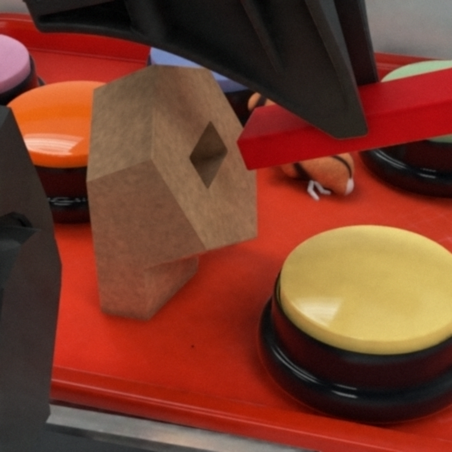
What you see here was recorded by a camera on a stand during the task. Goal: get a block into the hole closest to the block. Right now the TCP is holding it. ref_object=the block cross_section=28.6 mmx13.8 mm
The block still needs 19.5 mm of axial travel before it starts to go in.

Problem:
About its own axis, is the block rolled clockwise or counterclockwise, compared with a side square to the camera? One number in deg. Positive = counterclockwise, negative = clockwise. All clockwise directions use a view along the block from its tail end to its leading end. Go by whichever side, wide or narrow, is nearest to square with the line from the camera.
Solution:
25
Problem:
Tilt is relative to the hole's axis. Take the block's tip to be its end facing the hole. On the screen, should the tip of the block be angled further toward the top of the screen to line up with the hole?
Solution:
No
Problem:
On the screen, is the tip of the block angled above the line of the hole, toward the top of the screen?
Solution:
Yes
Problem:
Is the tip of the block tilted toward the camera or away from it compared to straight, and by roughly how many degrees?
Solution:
Toward the camera, 3°
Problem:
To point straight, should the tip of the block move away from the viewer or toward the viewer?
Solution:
away
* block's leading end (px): (250, 139)
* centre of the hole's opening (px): (209, 154)
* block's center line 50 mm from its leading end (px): (372, 115)
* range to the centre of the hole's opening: 41.9 cm
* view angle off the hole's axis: 62°
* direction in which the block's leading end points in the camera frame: [-0.90, 0.14, 0.42]
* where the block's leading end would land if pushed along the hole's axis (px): (208, 153)
